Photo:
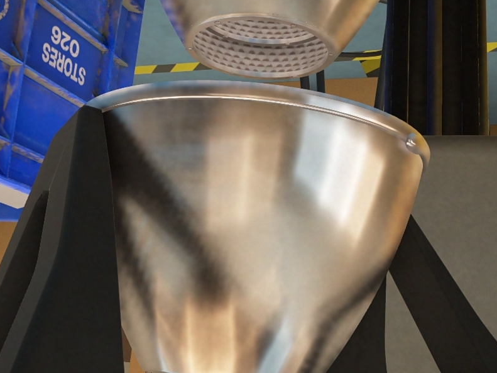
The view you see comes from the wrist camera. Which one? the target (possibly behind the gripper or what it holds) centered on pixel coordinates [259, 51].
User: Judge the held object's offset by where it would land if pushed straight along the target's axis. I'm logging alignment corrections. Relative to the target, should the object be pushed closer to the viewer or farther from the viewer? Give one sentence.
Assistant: It should be pushed closer to the viewer.
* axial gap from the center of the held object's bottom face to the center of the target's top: 20.4 mm
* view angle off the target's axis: 66°
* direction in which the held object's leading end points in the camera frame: [0.09, -0.95, 0.31]
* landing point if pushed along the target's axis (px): (257, 56)
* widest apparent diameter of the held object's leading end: 357 px
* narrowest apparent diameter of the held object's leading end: 107 px
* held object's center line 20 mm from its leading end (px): (240, 245)
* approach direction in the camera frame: [0.09, -0.95, 0.30]
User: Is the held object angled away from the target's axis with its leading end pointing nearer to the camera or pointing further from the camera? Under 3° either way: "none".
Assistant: none
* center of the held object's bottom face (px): (249, 148)
